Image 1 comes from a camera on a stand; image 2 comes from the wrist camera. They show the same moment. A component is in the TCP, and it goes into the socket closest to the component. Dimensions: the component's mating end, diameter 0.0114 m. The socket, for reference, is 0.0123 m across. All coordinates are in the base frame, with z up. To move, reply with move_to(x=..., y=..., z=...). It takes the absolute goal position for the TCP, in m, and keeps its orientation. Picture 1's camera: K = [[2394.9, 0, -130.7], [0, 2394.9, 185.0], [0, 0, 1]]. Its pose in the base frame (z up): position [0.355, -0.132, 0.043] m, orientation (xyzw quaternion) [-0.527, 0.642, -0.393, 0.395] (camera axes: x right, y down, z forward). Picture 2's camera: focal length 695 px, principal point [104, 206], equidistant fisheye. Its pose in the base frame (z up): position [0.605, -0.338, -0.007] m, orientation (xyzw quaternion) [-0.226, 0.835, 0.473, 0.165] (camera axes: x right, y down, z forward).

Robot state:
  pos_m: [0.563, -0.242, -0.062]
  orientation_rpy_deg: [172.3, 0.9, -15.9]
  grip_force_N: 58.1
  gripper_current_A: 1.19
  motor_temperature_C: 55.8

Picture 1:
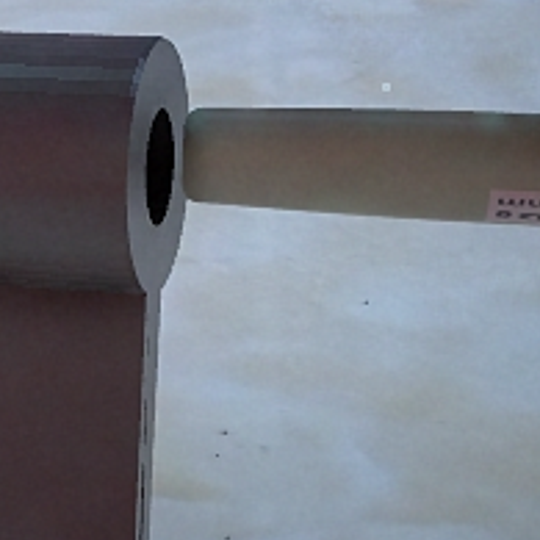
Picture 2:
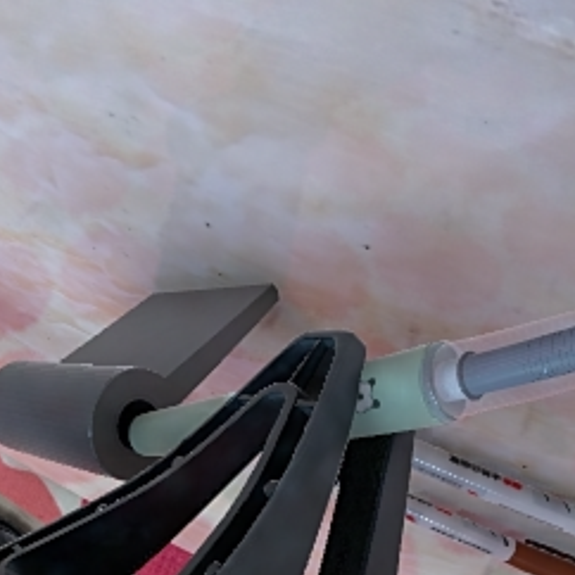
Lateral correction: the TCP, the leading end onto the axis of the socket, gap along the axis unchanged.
move_to(x=0.564, y=-0.242, z=-0.064)
